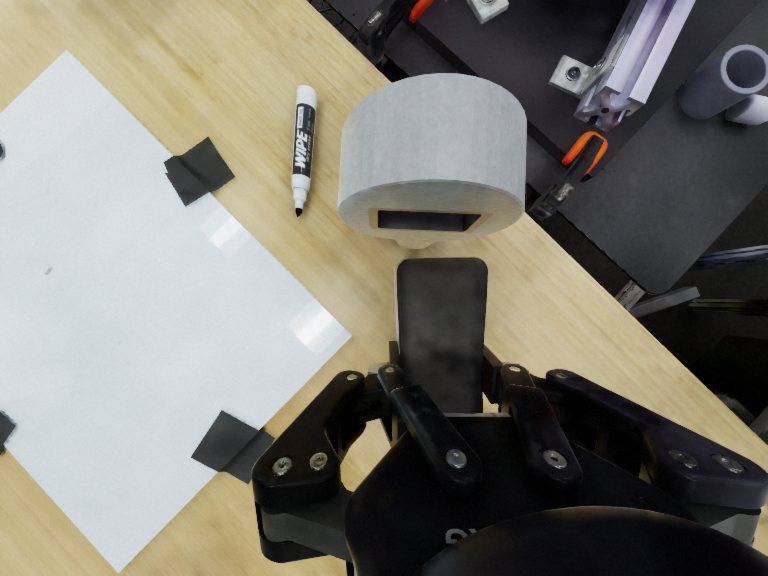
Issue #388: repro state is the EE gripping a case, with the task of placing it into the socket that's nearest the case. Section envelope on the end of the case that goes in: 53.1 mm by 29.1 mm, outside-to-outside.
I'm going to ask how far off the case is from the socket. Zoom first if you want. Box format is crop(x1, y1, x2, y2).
crop(270, 150, 550, 430)
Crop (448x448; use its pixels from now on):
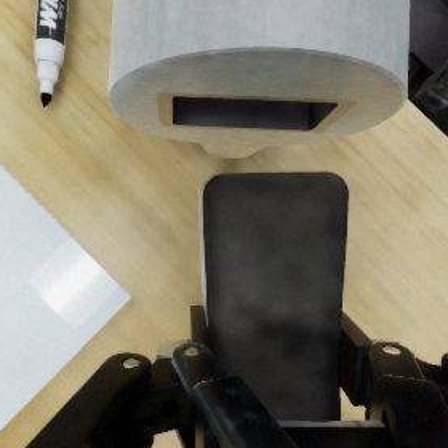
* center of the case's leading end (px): (268, 171)
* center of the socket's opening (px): (248, 115)
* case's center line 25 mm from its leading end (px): (268, 236)
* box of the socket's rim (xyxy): [169, 96, 343, 130]
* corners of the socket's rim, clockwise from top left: (169, 96), (343, 103), (311, 130), (173, 125)
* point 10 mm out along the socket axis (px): (246, 141)
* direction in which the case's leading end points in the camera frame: [-0.01, -1.00, -0.09]
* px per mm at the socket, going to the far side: 0.8
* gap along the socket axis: 20.4 mm
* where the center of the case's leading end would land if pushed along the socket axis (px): (270, 118)
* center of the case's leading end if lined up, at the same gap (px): (245, 169)
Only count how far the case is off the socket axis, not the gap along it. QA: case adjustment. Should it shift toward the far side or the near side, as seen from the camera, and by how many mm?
Near side, 4.1 mm
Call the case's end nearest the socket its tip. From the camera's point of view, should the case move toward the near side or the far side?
Toward the near side.
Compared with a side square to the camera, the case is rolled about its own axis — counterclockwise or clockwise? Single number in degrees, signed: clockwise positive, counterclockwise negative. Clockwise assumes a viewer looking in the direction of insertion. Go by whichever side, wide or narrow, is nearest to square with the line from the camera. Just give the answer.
+11.2
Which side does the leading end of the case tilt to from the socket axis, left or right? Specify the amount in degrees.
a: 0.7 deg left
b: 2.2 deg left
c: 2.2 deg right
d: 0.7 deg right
b
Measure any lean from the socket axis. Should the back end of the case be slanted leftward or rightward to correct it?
It should be slanted leftward.
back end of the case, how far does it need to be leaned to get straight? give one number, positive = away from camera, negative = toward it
-7.6°
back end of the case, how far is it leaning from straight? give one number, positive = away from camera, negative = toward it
+7.6°
